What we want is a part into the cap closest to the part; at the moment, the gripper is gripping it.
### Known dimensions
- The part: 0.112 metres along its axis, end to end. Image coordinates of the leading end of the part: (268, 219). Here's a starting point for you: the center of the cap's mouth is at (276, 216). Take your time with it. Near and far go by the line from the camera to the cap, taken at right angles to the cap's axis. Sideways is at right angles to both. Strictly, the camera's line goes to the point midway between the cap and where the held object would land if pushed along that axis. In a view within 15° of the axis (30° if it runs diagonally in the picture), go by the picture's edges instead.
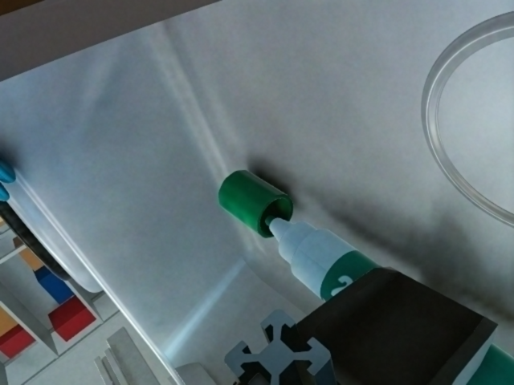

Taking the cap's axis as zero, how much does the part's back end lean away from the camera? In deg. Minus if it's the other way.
-1
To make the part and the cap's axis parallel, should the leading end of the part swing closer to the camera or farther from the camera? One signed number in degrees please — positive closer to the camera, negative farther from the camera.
1
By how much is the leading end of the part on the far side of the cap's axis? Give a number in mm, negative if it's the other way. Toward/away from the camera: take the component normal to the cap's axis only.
-3.8
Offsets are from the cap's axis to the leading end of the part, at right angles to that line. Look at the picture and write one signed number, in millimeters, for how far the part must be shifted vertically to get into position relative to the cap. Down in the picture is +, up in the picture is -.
-2.1 mm
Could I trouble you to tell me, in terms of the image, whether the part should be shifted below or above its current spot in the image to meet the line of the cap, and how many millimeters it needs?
Above, 2.1 mm
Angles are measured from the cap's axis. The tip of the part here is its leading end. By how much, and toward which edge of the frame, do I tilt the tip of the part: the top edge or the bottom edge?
3° toward the bottom edge
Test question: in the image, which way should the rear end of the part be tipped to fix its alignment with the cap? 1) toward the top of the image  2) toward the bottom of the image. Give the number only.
1
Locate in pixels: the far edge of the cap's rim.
(286, 223)
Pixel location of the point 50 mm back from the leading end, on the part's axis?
(386, 311)
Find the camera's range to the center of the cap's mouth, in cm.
14.3 cm
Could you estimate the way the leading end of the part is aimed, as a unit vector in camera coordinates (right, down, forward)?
[-0.59, -0.43, 0.68]
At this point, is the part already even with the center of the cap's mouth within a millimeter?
yes
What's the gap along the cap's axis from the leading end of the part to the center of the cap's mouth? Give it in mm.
0.8 mm
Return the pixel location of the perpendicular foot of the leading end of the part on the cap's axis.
(277, 217)
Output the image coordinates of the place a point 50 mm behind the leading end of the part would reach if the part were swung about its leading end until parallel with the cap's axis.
(393, 304)
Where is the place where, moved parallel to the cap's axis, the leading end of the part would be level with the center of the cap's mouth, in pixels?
(267, 218)
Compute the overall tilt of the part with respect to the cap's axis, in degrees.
3°
